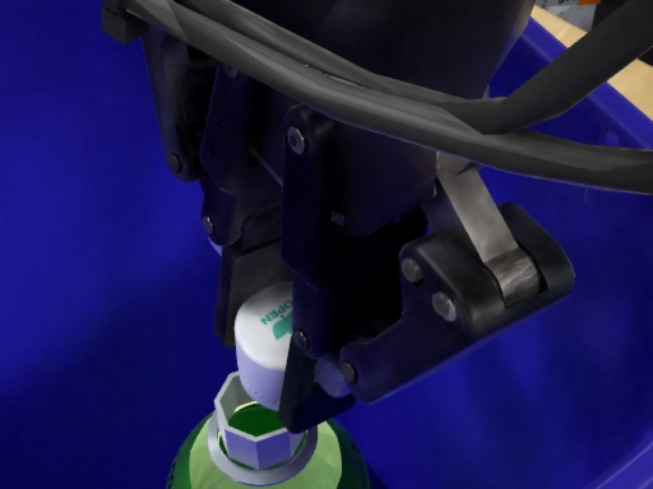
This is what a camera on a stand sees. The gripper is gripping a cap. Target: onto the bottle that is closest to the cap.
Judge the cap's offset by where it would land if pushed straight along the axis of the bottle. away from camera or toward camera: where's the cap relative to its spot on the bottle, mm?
away from camera, 7.3 mm
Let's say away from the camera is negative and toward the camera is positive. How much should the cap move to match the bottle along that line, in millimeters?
+7.3 mm
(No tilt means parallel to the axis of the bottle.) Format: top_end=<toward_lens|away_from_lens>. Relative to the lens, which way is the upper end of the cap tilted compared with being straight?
top_end=away_from_lens
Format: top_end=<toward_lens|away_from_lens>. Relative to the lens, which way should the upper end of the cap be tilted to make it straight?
top_end=toward_lens
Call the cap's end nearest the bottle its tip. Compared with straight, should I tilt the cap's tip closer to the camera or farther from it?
Farther from the camera.
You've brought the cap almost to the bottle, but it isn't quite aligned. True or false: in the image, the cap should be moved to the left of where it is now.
True
